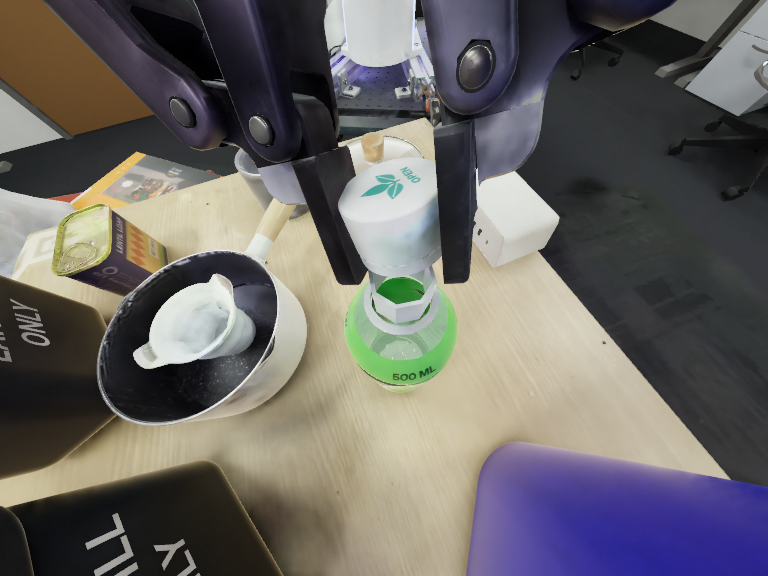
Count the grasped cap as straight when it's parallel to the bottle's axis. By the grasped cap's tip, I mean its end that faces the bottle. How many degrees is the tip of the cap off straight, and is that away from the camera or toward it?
12°, toward the camera
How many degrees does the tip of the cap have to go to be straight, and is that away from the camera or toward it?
12°, away from the camera
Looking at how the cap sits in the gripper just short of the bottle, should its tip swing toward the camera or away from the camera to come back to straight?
Its tip should swing 12° away from the camera.
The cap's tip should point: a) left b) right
a
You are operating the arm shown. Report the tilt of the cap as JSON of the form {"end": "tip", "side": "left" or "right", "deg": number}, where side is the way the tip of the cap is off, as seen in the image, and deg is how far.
{"end": "tip", "side": "right", "deg": 13}
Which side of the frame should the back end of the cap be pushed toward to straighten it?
Right
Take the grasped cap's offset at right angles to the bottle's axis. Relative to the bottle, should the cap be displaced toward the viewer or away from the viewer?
Toward the viewer
